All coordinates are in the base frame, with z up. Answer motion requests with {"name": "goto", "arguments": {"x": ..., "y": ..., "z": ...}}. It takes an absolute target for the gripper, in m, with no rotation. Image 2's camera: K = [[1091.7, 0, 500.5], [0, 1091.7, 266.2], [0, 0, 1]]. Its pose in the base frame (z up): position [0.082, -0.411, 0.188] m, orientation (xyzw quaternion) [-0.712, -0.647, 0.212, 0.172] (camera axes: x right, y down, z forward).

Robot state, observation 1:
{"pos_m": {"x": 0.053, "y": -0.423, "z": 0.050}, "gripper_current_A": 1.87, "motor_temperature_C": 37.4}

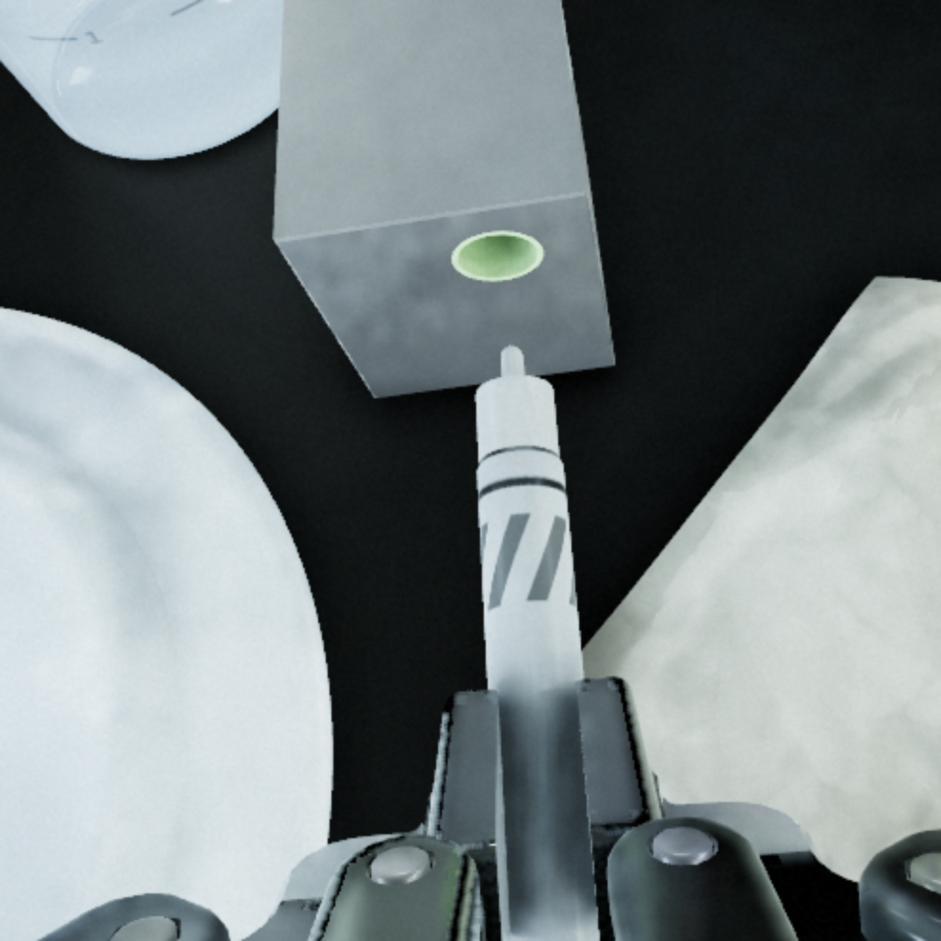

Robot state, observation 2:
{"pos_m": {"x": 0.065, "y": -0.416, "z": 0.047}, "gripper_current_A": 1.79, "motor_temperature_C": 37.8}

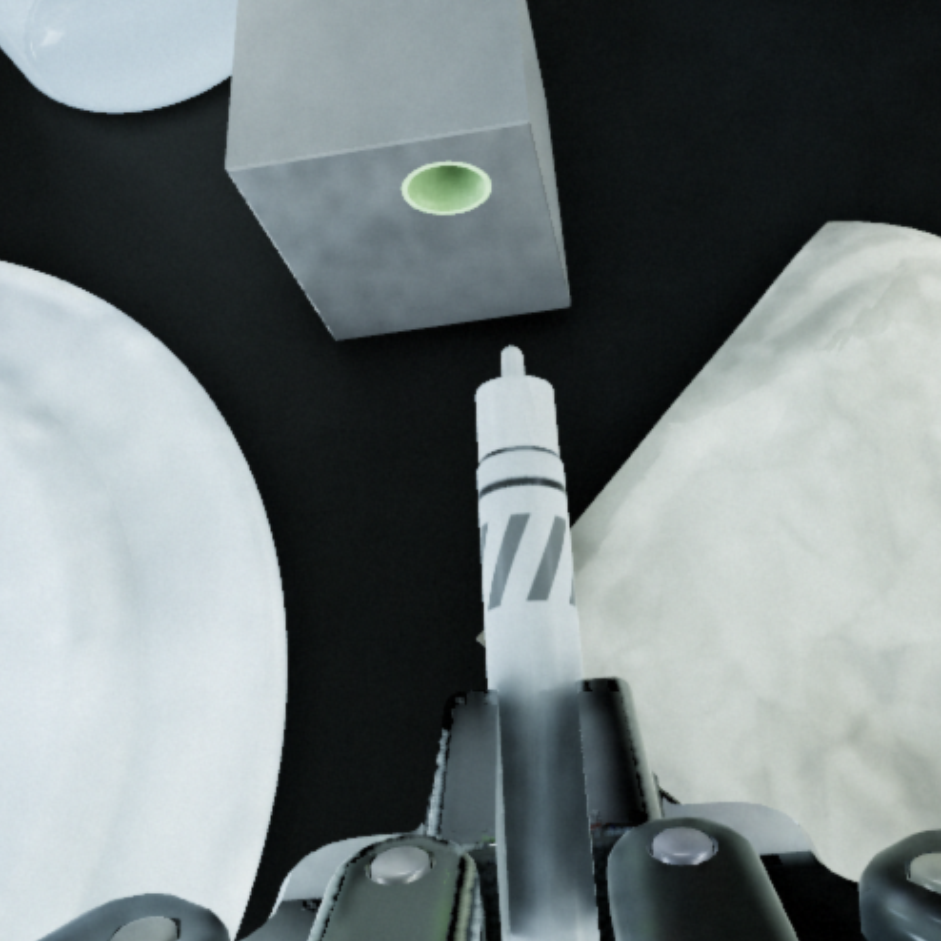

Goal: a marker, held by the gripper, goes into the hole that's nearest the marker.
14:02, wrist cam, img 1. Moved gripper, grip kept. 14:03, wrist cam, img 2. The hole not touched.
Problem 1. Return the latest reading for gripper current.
1.79 A
